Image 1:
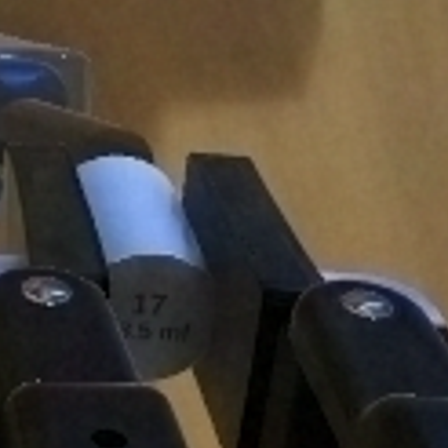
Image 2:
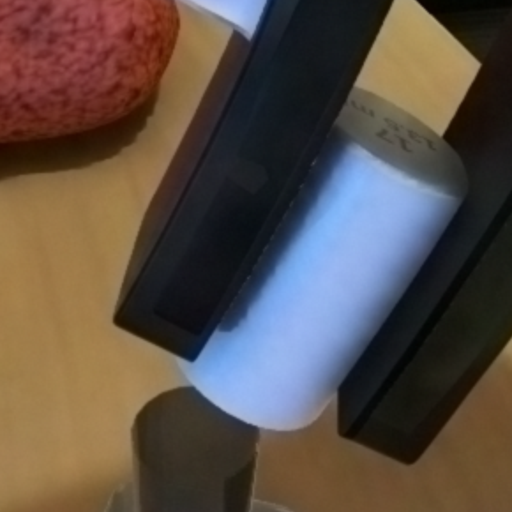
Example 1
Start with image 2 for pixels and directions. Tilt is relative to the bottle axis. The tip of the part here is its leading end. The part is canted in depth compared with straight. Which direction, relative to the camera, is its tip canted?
Toward the camera
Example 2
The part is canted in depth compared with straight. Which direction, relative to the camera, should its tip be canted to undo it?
Away from the camera
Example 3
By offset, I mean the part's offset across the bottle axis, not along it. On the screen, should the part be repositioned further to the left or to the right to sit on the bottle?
It should be repositioned further to the left.
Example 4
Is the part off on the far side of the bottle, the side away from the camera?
Yes
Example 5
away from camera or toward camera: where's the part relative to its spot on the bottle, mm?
away from camera, 3.1 mm
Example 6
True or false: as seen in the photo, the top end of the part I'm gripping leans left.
False
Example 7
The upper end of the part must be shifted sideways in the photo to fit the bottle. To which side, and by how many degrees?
Left, 24.6°
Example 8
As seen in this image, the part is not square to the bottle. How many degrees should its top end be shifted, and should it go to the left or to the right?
24.6 degrees, to the left
